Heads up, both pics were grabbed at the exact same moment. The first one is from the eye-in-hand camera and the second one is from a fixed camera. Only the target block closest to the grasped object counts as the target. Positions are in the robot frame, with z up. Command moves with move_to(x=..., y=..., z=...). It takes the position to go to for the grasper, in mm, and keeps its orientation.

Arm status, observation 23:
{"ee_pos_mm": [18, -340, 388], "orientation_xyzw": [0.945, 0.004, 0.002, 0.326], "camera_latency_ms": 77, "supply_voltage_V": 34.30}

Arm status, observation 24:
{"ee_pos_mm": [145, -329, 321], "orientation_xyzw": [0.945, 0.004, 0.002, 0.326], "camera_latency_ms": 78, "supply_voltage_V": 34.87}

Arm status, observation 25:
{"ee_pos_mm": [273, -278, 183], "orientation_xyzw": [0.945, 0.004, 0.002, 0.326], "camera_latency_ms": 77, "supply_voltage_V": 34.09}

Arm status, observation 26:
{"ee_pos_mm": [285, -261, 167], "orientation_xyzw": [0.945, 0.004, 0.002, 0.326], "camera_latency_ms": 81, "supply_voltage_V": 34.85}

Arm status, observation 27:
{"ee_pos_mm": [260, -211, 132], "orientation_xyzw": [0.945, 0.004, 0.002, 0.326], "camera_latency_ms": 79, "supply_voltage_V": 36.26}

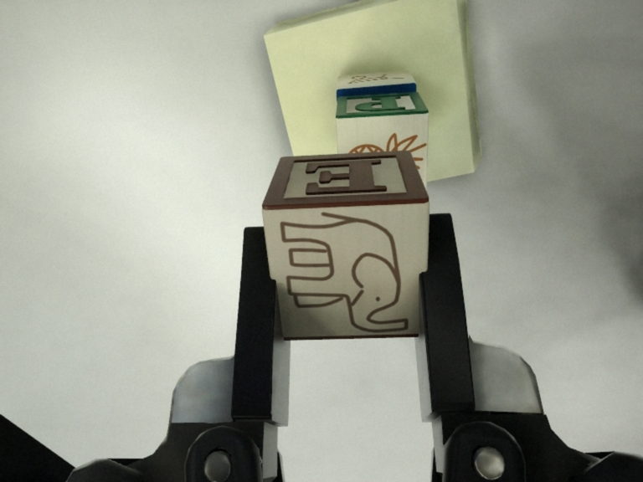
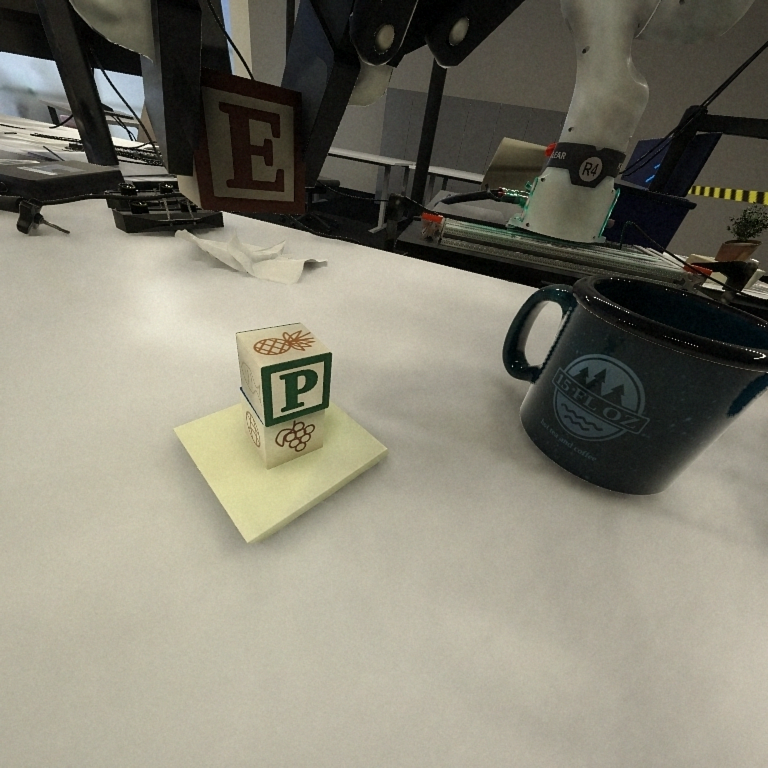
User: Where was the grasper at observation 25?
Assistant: [273, -278, 183]
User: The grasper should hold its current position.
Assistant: move_to(x=260, y=-211, z=132)
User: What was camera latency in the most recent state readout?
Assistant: 79 ms
